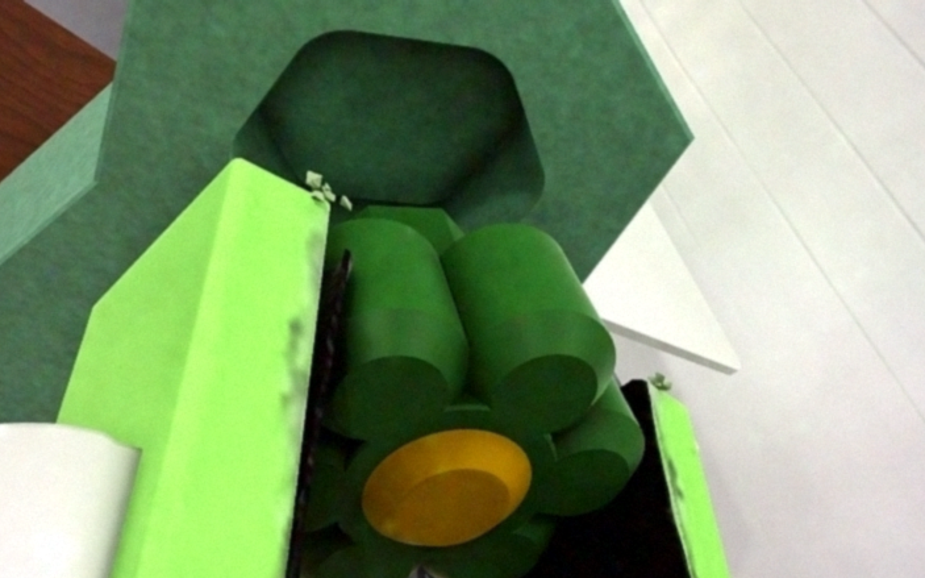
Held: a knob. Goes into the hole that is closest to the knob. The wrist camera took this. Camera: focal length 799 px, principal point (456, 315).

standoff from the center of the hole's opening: 20.8 mm
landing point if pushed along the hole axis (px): (390, 177)
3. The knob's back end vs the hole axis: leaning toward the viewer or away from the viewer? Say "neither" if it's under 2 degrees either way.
toward
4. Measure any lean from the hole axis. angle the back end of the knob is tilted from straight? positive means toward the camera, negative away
+7°
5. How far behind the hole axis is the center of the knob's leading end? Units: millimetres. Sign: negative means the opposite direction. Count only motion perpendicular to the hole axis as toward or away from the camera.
0.4
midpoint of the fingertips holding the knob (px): (435, 340)
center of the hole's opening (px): (391, 174)
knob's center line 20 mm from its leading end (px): (424, 396)
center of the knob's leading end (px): (394, 280)
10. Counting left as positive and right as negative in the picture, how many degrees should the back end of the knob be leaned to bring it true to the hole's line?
7°
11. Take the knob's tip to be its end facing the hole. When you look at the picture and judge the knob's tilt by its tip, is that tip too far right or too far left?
The tip is too far left.
